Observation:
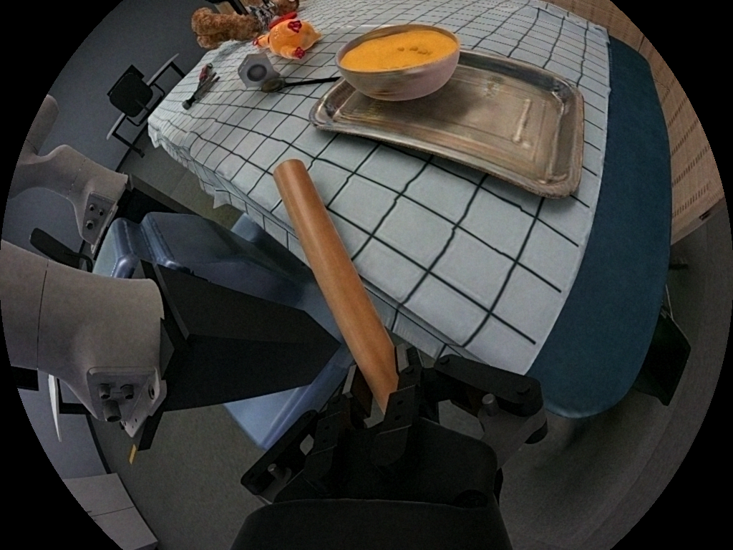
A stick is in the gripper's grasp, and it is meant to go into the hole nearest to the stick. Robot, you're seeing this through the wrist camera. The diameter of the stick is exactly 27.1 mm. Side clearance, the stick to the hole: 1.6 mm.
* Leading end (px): [288, 169]
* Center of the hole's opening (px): [256, 72]
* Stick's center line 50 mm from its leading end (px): [310, 219]
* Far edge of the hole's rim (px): [259, 81]
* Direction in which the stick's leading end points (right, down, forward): [-0.44, -0.88, 0.15]
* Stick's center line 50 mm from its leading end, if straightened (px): [303, 214]
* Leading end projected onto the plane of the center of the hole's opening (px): [259, 77]
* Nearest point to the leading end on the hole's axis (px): [283, 161]
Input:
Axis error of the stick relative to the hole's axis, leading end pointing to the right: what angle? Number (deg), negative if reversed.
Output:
-4
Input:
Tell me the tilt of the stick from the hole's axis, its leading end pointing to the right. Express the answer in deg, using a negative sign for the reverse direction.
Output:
-4
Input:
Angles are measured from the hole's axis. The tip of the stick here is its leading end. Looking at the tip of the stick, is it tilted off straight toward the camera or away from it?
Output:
Toward
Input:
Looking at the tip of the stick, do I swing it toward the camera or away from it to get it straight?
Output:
Away
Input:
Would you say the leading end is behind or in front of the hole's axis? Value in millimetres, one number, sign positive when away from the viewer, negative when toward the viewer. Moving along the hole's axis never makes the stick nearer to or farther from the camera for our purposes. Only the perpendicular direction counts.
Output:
+10.0
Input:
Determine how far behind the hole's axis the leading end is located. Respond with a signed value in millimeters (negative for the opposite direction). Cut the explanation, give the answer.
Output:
+10.0
